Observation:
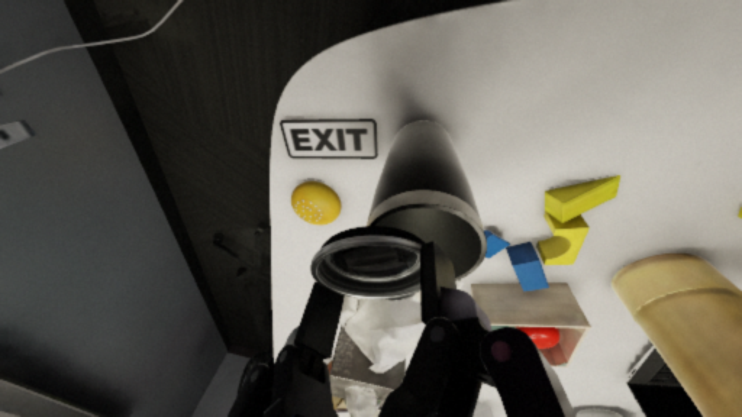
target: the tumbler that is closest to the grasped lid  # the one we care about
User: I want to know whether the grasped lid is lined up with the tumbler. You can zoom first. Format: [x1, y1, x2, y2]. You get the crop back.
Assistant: [170, 30, 500, 360]
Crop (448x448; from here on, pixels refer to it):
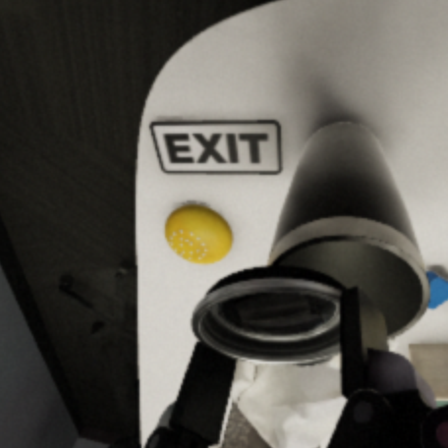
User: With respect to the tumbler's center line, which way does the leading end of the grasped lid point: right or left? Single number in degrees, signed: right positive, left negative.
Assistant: -8
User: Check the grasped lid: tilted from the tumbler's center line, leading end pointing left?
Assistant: Yes
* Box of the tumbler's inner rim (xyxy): [269, 241, 422, 343]
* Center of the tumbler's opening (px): (342, 299)
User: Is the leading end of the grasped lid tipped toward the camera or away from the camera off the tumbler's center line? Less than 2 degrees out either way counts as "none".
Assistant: Toward
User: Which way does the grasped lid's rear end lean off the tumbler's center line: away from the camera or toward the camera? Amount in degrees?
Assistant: Away, 10 degrees
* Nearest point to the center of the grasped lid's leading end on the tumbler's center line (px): (342, 312)
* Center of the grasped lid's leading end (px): (278, 307)
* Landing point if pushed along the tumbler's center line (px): (280, 295)
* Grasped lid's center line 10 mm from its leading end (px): (278, 329)
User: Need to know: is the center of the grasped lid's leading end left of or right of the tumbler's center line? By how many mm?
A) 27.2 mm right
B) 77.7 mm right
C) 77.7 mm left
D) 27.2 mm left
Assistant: D
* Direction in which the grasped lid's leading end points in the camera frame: [0.01, -0.76, 0.65]
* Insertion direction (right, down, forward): [0.15, -0.63, 0.76]
